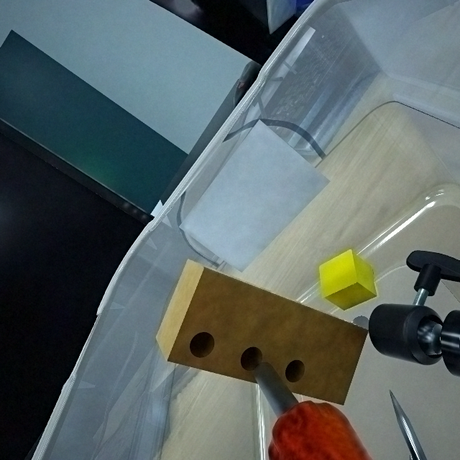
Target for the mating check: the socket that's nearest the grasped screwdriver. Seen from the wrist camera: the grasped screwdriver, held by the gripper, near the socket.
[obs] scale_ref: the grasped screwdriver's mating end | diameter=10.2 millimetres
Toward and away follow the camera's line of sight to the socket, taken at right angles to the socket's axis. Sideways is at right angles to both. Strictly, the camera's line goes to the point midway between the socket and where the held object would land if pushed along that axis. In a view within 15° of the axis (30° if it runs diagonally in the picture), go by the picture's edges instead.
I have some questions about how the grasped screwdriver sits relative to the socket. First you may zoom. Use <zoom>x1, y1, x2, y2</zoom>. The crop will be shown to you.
<zoom>220, 310, 340, 430</zoom>
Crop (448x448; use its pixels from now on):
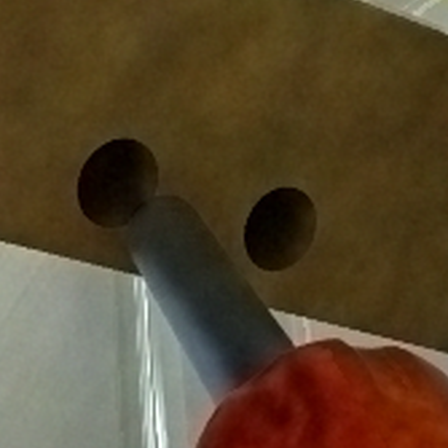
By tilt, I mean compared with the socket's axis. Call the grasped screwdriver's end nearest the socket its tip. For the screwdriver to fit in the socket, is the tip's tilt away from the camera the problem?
Yes
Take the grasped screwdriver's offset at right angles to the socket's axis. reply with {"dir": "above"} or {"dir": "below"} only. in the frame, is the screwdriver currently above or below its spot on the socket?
{"dir": "below"}
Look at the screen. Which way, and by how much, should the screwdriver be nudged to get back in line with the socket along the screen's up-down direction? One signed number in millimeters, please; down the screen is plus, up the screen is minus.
-0.6 mm
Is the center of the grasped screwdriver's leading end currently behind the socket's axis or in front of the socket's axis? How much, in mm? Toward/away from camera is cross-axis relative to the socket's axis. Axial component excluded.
behind, 1.7 mm
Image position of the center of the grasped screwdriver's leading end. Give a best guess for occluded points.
[162, 231]
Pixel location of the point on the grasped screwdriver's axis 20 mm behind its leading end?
[212, 308]
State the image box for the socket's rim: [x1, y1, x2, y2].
[77, 138, 158, 227]
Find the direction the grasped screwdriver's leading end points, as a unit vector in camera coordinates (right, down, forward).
[-0.18, -0.01, 0.98]
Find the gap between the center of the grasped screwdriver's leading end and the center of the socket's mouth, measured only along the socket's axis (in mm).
11.7 mm
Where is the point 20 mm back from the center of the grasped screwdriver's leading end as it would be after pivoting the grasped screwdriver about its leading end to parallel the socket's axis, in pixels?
[243, 310]
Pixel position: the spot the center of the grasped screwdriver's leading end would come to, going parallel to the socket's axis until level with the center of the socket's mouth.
[123, 193]
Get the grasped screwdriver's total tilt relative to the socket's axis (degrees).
11.5°
